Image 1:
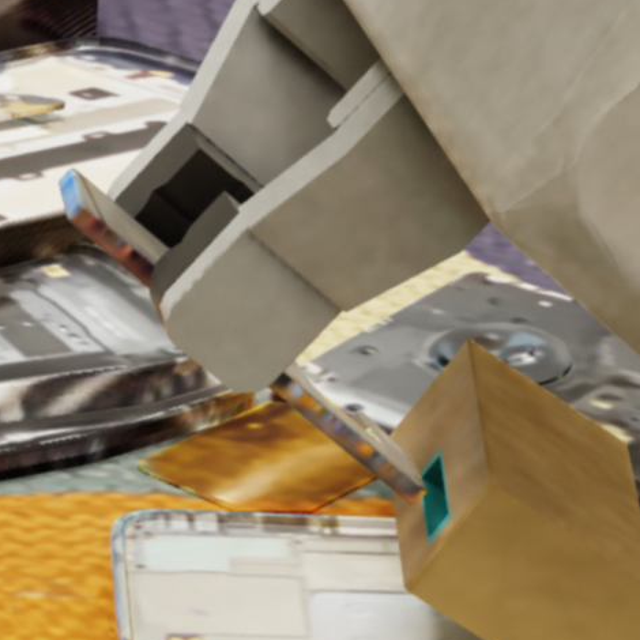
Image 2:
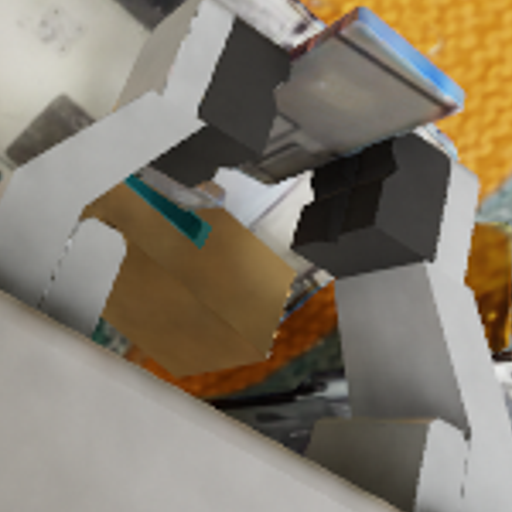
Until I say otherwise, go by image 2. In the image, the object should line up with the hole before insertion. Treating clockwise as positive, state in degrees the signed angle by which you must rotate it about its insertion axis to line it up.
+7°

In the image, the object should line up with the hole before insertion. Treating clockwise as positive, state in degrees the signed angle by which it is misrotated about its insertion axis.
-7°

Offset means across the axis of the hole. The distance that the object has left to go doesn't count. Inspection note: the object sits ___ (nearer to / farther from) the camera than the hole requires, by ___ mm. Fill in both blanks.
Nearer to, 3.6 mm

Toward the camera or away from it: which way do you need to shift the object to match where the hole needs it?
Away

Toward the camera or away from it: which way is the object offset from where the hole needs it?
Toward

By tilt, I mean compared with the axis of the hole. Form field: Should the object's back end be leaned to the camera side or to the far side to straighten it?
The back end should be leaned 10° to the far side.

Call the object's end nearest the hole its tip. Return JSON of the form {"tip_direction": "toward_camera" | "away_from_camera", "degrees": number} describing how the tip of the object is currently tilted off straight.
{"tip_direction": "away_from_camera", "degrees": 10}

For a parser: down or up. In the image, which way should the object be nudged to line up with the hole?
down

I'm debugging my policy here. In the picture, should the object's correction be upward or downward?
Downward
